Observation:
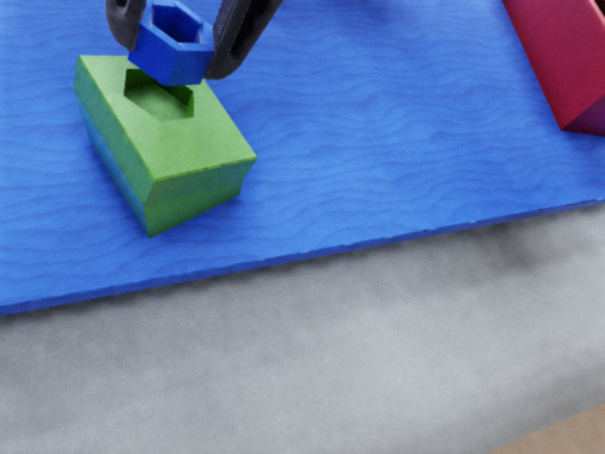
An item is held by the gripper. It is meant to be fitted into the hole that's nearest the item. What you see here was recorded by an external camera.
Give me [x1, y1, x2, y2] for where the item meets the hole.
[20, 0, 210, 190]
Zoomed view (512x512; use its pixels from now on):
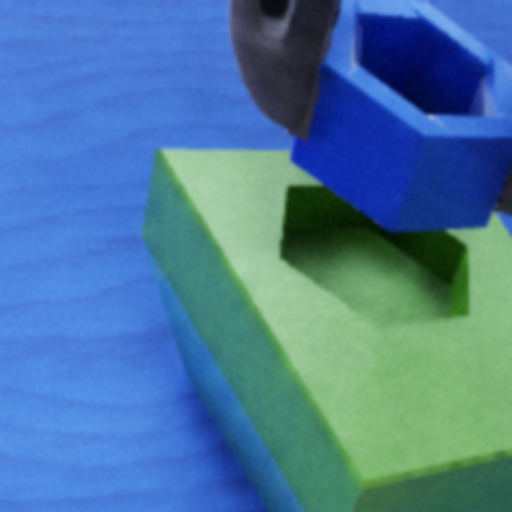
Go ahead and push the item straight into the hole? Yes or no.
No. Shift the item 2 mm to the right and 6 mm further from the camera. Then guide it straight in.
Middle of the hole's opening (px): (379, 251)
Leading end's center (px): (393, 162)
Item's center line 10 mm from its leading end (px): (420, 82)
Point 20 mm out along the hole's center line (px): (429, 114)
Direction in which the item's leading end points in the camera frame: [-0.50, 0.52, 0.69]
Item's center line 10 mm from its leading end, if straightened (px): (421, 82)
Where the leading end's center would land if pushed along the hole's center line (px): (353, 277)
